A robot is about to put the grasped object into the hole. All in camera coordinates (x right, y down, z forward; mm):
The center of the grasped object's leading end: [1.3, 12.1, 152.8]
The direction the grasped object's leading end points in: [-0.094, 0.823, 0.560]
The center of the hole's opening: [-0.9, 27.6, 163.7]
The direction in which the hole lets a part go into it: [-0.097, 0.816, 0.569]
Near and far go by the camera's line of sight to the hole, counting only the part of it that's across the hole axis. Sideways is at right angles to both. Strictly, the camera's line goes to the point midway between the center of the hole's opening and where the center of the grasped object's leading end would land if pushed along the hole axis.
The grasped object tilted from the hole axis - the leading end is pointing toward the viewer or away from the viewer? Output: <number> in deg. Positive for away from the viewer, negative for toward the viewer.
-1

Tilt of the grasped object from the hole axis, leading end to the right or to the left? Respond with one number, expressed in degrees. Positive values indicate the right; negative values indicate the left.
0

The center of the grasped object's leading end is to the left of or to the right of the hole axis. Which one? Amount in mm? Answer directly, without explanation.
0 mm
